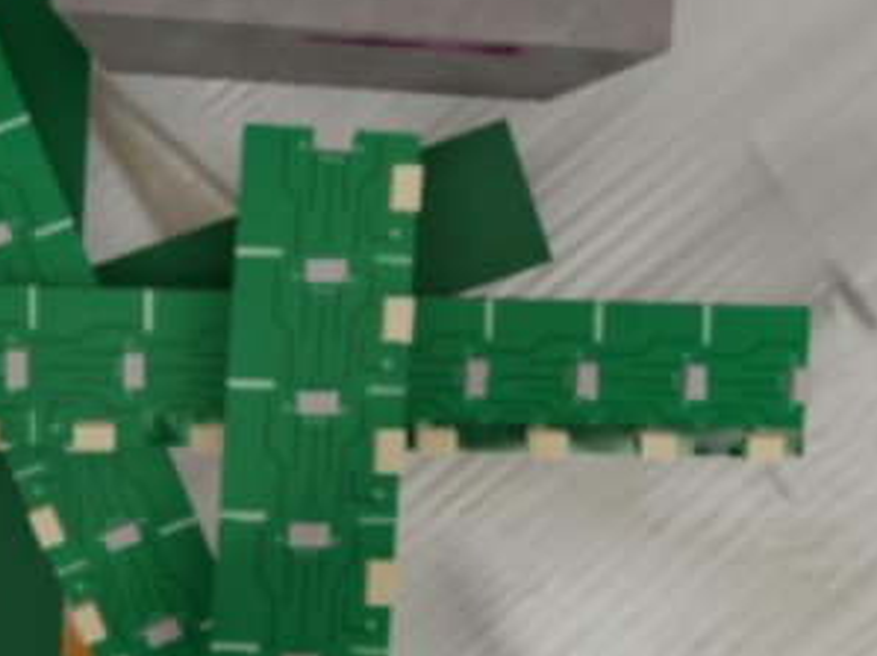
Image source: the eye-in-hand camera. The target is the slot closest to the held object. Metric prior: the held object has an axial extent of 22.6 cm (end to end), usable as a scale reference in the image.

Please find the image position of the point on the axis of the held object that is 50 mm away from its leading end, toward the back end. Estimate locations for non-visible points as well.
(315, 418)

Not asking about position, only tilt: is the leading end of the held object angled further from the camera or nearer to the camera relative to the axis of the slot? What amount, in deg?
Further, 3°

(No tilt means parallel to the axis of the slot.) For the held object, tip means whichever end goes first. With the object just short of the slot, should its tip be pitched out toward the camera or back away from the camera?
Out toward the camera

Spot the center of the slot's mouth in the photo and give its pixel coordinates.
(414, 44)

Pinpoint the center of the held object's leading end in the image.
(332, 127)

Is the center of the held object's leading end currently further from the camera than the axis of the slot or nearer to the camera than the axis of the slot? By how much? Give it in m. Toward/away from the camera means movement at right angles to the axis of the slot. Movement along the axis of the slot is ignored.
Further, 0.015 m

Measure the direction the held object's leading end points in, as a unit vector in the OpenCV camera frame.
[0.06, -1.00, 0.01]

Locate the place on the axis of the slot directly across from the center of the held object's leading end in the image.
(409, 119)

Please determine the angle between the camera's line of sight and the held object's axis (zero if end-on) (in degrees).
80°

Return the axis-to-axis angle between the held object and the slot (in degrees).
3°
